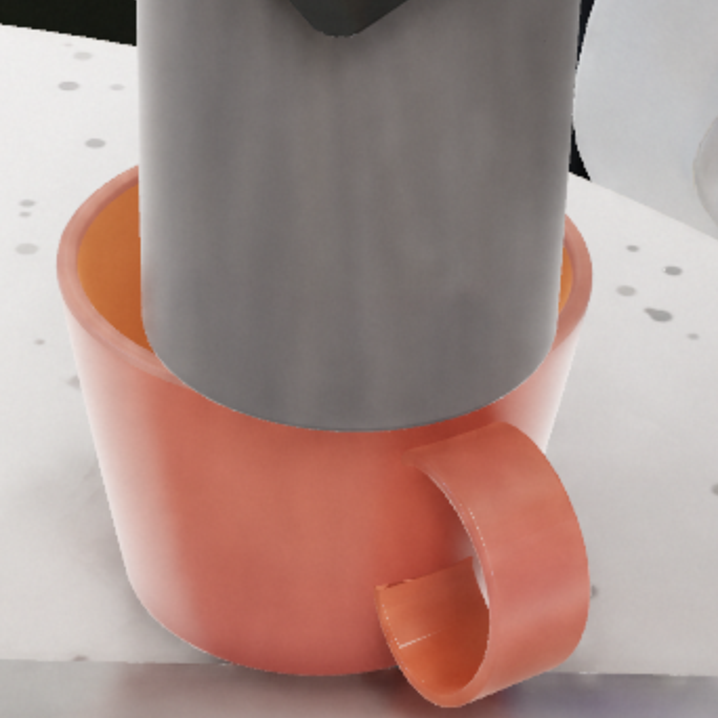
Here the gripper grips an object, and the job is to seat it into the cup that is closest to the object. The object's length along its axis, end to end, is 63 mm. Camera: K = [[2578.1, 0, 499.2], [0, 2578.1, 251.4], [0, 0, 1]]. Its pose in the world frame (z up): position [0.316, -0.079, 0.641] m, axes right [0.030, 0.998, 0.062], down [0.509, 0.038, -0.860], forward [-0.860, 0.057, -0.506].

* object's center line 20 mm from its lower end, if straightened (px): [356, 148]
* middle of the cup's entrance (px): [327, 252]
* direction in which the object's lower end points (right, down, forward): [-0.05, 0.85, 0.52]

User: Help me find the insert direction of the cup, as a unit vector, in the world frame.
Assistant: [0.00, 0.00, -1.00]
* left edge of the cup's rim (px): [77, 243]
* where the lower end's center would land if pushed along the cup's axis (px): [350, 320]

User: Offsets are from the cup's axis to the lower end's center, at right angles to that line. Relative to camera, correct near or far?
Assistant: Far

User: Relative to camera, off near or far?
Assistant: Near
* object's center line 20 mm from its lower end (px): [355, 149]
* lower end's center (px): [350, 316]

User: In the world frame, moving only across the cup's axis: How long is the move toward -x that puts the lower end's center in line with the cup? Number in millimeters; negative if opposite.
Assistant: 13.8
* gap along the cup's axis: 0.5 mm

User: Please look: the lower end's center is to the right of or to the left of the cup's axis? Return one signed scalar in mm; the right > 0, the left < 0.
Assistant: 2.7

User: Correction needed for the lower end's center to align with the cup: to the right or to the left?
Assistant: left
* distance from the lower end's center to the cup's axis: 14.1 mm
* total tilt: 1 deg
